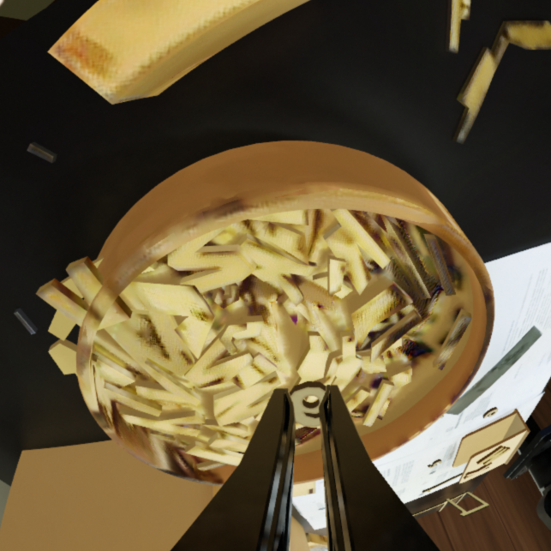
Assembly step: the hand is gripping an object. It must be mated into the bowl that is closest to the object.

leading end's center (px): (309, 401)
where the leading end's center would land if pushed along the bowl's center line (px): (305, 388)
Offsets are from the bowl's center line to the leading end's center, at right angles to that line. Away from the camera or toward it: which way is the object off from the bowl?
toward
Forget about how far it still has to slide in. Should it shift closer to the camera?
No
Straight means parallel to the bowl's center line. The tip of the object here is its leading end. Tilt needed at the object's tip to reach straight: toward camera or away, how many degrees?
Toward, 17°
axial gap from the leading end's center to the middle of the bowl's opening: 5.7 mm
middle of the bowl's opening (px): (303, 408)
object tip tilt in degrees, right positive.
10
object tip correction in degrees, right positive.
-10
